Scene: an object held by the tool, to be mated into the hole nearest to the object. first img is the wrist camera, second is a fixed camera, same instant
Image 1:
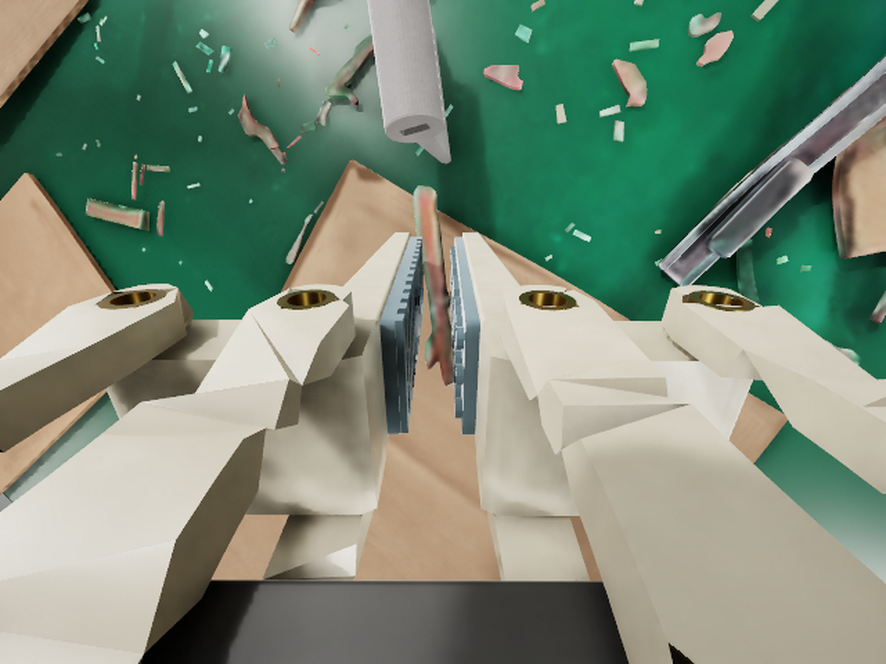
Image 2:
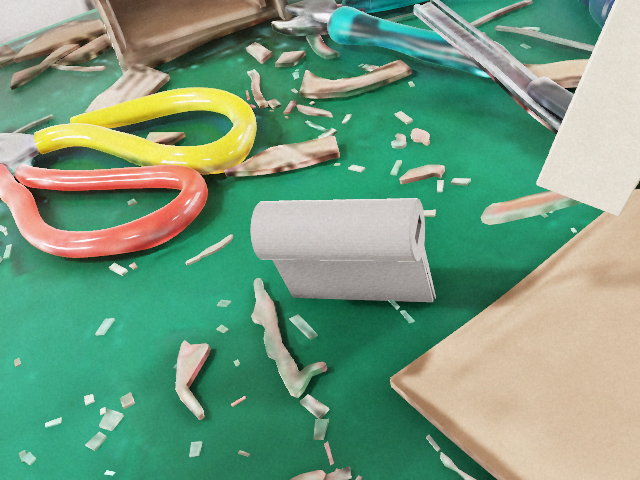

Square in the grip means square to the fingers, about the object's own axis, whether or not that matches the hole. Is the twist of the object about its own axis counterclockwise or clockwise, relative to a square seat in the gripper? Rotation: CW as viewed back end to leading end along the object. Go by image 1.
Counterclockwise

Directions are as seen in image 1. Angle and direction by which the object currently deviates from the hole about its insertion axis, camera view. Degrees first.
9.4° clockwise

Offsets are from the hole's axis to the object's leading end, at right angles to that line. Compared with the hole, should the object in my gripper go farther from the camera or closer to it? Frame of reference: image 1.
It should go farther from the camera.

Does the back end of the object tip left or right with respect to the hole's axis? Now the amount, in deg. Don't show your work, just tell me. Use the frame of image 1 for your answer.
Left, 0.1°

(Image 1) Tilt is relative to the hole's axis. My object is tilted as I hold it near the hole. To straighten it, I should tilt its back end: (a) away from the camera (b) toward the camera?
a
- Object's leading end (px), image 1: x=422, y=186
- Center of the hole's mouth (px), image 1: x=414, y=129
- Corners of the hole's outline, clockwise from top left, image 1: x=398, y=131, x=426, y=123, x=431, y=128, x=404, y=136
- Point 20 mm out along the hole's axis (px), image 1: x=423, y=197
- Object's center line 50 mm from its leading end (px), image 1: x=444, y=355
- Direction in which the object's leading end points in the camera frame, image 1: [-0.12, -0.97, 0.20]
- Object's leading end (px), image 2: x=482, y=217
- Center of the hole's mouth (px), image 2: x=418, y=230
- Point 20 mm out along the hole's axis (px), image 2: x=491, y=229
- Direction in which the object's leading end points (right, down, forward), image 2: [-0.86, 0.22, 0.46]
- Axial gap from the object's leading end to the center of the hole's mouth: 17.8 mm
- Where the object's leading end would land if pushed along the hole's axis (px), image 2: x=416, y=217
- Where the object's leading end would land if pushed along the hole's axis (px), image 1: x=414, y=123
